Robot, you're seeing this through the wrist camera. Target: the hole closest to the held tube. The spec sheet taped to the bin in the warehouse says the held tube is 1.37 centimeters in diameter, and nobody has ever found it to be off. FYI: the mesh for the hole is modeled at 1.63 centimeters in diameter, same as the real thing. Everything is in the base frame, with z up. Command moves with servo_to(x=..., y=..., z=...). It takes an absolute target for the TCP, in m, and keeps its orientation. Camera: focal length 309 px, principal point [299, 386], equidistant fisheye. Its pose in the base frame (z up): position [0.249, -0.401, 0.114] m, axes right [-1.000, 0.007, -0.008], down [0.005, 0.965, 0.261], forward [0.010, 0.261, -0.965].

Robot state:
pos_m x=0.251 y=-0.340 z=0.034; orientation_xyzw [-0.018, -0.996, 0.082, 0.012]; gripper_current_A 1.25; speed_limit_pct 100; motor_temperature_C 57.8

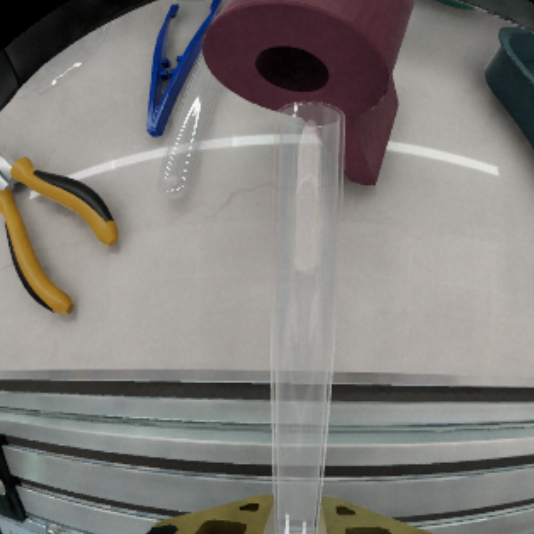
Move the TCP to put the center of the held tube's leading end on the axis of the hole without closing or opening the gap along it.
servo_to(x=0.258, y=-0.342, z=0.034)
